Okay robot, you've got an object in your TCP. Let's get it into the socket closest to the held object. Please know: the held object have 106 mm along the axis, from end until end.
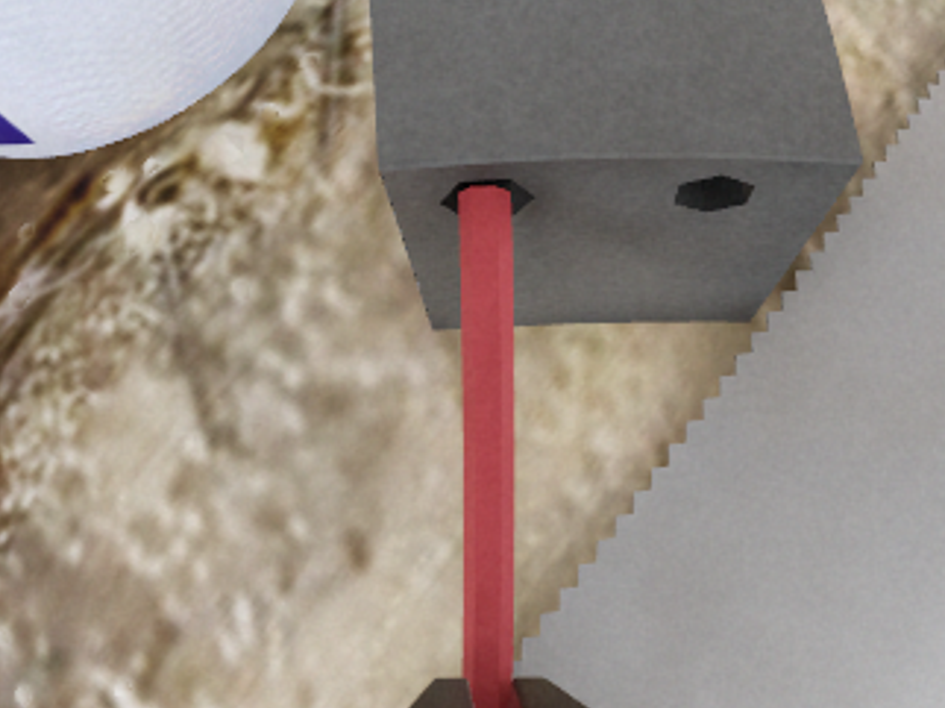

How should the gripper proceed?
Swing the object's back end 3 deg right and 11 deg to the near side, pivoting on its leading end. Move the object 3.3 mm to the far side. Then slide it straight in.
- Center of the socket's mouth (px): (487, 199)
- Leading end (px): (484, 192)
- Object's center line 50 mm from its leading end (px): (488, 617)
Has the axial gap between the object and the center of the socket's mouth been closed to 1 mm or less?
Yes
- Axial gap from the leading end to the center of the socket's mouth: 0.6 mm
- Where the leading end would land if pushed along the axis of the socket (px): (484, 188)
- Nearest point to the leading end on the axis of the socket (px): (487, 204)
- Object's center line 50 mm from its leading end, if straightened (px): (509, 624)
